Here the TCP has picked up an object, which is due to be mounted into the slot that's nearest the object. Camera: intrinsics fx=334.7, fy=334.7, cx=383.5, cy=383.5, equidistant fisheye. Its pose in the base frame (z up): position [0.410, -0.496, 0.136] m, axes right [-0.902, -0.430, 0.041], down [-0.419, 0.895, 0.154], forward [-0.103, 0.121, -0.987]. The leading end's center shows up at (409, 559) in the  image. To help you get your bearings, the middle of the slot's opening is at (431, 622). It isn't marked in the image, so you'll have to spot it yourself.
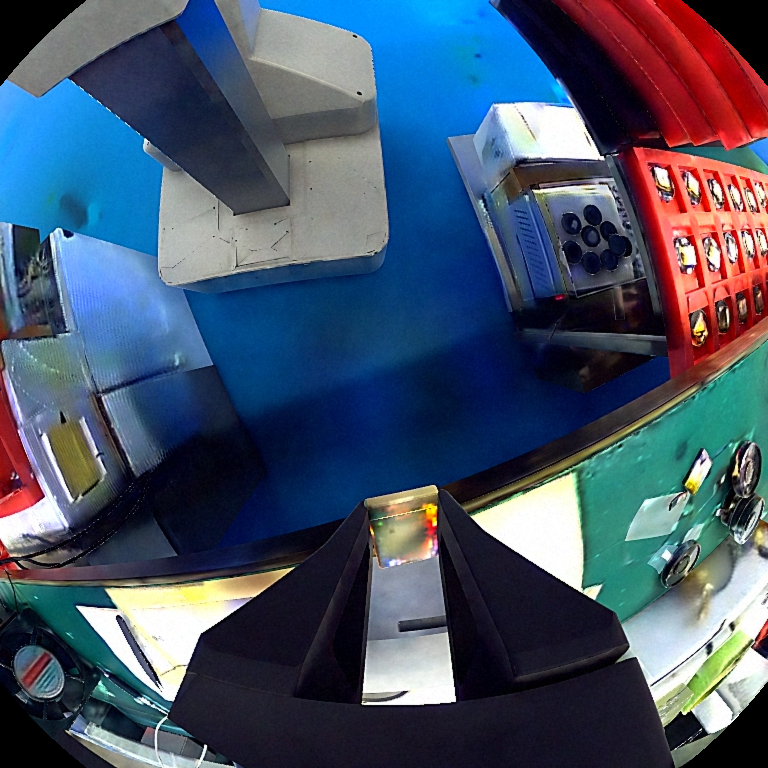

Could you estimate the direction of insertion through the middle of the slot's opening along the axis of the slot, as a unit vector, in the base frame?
[-0.55, 0.83, 0.00]

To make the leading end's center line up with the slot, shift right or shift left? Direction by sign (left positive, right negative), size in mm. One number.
-4.9

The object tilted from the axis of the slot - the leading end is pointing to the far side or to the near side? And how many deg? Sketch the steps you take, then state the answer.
If it were straight, the object would be seen about 51° from end-on
It's seen about 39° from end-on
Its back end leans 51 - 39 = 12° to the near side, so its leading end points to the far side
Answer: far side, 12 degrees

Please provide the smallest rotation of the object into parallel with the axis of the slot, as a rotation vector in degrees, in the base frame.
[10, 7, 0]

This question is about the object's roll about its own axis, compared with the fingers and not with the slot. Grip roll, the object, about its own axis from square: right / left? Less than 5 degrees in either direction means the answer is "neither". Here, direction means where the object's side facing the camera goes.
right

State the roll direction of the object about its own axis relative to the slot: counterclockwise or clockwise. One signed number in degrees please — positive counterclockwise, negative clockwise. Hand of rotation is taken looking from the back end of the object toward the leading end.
+8

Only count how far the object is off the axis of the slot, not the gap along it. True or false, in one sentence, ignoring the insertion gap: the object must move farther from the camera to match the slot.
False, it must not move farther from the camera.

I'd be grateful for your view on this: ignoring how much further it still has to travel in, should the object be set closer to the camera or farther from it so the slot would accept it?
closer

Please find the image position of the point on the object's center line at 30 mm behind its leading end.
(402, 503)

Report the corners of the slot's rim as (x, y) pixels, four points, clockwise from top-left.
(397, 621), (463, 612), (466, 622), (397, 632)

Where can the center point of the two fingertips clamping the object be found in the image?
(403, 508)

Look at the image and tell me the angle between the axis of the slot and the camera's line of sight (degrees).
39 degrees

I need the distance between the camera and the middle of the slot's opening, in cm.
13.7 cm

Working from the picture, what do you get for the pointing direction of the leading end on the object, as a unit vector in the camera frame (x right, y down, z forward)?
[0.13, 0.92, 0.36]

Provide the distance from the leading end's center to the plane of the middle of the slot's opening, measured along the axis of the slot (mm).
21.3 mm

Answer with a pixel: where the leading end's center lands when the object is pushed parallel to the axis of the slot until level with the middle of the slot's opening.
(415, 596)

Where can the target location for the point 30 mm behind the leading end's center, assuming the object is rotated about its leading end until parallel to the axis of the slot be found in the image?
(400, 492)

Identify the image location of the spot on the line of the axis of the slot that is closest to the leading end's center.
(427, 585)
